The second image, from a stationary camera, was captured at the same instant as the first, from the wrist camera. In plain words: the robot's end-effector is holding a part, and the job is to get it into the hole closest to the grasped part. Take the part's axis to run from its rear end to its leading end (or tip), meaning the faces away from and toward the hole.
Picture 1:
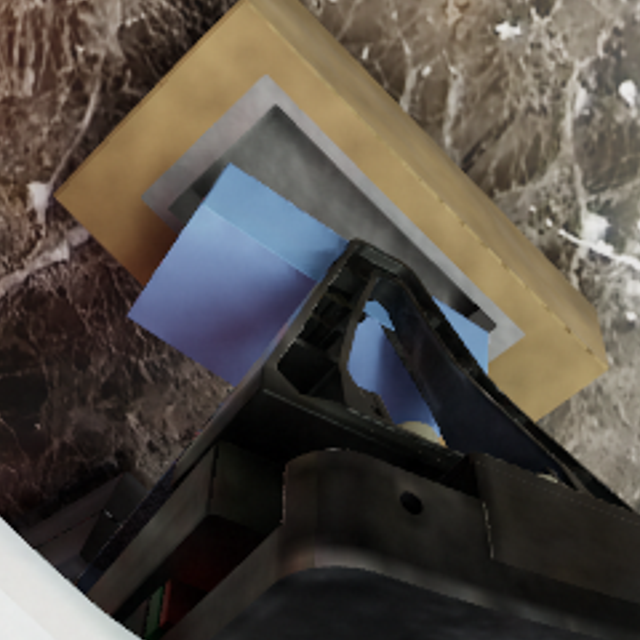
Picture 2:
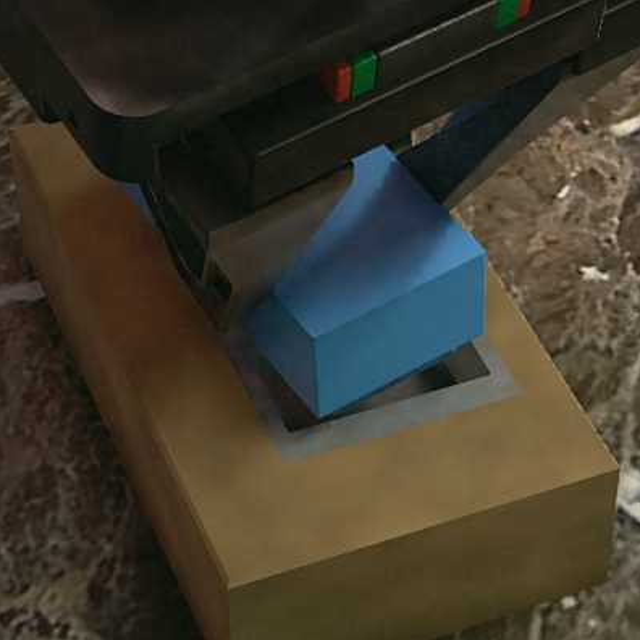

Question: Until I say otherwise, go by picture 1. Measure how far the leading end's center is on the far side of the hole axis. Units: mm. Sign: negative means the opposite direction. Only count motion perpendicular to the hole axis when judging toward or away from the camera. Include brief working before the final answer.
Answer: Picture 1: leading end at [324, 290], hole at [331, 269]
Picture 2: leading end at [296, 274], hole at [314, 268]
Let g be the gap along the axis, d the offset away from picture 1's camera, and s the offset to the right in picture 1
s ≈ 0.0 mm
In picture 1 it looks 4.7 mm out along the axis: 0.47 g + 0.88 d = 4.7
In picture 2 it looks -1.0 mm out along the axis: 0.73 g - 0.51 d - 0.46 s = -1.0
Solving: g = 1.7 mm, d = 4.4 mm
So: 4.4
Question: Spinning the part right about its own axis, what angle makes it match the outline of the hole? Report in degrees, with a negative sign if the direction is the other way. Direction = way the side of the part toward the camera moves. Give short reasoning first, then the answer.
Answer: Across its leading end, its midline runs from [208, 213] to [436, 361]
Matched to the hole, that would run from [223, 195] to [419, 375]
So it's rolled about 11° left
So: 11
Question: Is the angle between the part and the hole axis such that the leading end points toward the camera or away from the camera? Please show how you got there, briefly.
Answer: If it were straight, the part would be seen about 29° from end-on
It's seen about 33° from end-on
Its rear end leans 33 - 29 = 4° away from the camera, so its leading end points toward the camera
So: toward
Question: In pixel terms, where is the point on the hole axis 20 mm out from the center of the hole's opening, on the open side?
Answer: [315, 314]
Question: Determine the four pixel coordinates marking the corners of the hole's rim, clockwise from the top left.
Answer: [166, 207], [275, 103], [498, 325], [382, 411]
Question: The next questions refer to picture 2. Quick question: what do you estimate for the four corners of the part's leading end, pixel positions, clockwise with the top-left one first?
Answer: [136, 201], [271, 139], [464, 350], [324, 423]
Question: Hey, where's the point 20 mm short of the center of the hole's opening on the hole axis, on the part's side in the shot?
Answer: [313, 176]
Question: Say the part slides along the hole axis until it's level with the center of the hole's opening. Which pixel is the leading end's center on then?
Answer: [296, 282]
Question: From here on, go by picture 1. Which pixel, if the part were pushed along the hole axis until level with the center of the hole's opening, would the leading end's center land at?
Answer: [325, 286]
